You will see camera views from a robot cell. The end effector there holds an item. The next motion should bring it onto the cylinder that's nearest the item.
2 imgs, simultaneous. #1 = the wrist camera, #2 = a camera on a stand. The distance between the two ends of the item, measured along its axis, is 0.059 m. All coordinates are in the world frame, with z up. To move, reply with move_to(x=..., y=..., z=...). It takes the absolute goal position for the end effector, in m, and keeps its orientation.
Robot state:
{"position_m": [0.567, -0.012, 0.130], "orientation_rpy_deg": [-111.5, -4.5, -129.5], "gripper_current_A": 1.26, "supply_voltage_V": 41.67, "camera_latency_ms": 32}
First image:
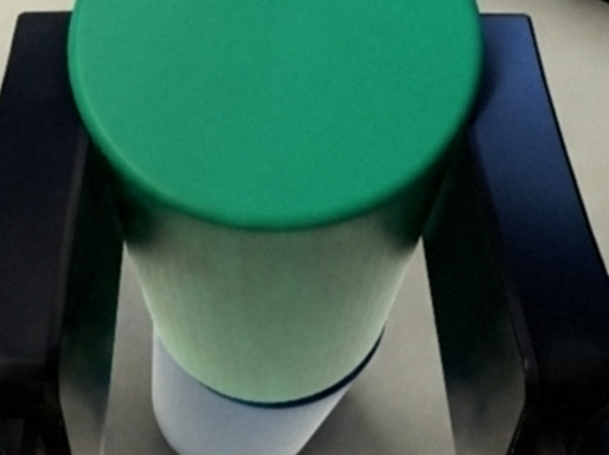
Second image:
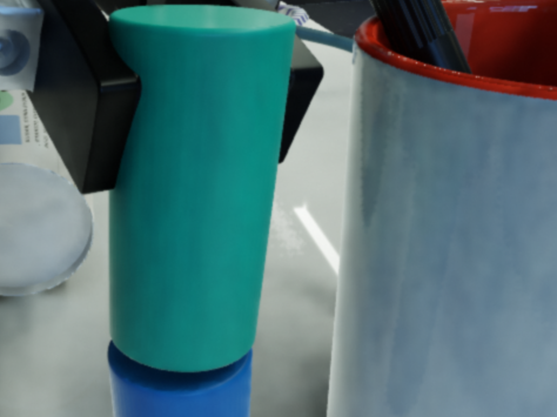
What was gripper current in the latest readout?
1.26 A
